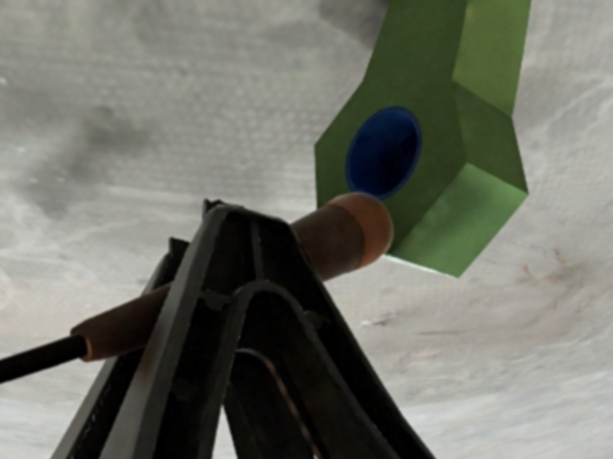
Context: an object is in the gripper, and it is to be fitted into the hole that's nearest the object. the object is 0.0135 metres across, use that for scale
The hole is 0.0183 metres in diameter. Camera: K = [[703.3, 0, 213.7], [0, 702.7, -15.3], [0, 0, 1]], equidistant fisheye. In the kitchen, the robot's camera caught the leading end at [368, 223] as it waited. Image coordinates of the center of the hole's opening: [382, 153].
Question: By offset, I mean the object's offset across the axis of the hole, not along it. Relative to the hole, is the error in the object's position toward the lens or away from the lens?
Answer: Toward the lens

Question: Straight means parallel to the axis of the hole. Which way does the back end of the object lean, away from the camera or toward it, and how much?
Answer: Toward the camera, 20 degrees.

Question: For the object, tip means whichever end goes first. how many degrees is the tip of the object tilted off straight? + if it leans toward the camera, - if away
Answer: -20°

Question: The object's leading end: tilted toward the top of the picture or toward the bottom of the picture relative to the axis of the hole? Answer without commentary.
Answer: Up
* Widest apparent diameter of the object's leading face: 64 px
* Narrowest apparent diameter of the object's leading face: 52 px
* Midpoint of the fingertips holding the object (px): [226, 241]
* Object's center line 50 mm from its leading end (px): [155, 316]
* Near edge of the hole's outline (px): [412, 164]
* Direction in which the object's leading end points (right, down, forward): [0.71, -0.01, 0.70]
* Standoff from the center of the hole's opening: 8 mm
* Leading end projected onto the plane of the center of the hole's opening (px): [396, 234]
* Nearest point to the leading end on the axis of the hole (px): [355, 140]
